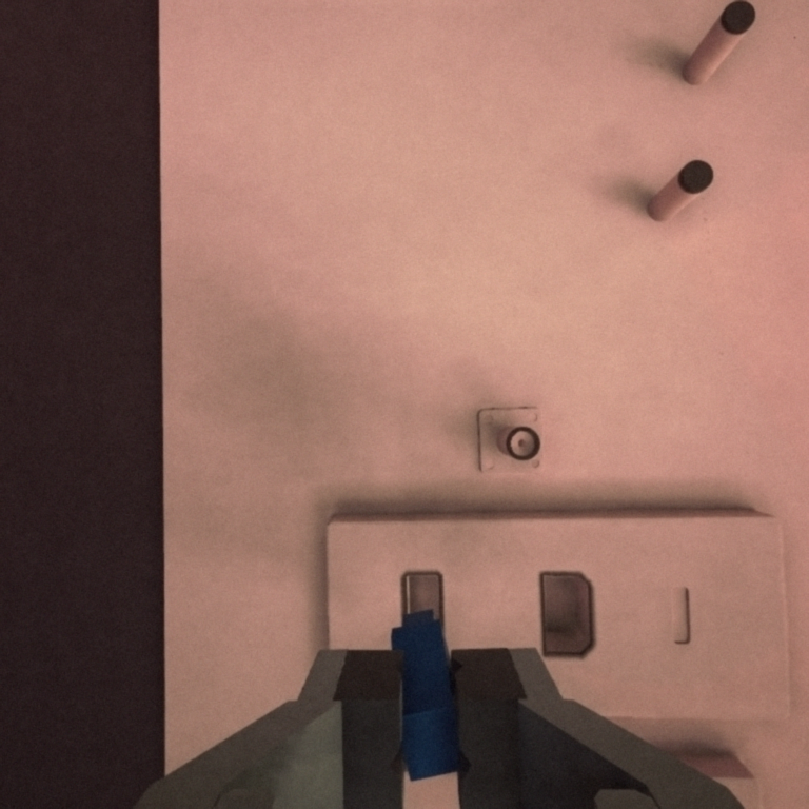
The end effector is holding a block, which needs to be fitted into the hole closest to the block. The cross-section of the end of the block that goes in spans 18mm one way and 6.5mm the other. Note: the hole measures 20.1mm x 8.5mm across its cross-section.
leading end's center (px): [428, 654]
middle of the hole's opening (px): [423, 614]
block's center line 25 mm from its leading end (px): [432, 738]
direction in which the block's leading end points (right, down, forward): [0.03, 0.04, 1.00]
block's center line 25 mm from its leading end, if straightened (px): [428, 740]
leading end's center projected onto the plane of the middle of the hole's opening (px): [428, 602]
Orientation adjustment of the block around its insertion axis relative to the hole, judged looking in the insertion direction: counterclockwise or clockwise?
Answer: clockwise
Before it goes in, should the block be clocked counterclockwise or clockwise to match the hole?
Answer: clockwise
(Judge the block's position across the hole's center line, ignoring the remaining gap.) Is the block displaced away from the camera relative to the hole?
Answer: No
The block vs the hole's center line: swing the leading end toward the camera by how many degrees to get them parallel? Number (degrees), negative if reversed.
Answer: 1
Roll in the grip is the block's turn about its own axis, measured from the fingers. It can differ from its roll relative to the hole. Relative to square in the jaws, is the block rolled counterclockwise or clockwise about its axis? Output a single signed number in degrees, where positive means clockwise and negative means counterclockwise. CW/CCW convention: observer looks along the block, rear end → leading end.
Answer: -13
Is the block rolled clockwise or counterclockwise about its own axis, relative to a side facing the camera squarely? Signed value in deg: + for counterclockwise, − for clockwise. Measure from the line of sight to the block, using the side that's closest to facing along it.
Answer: 12
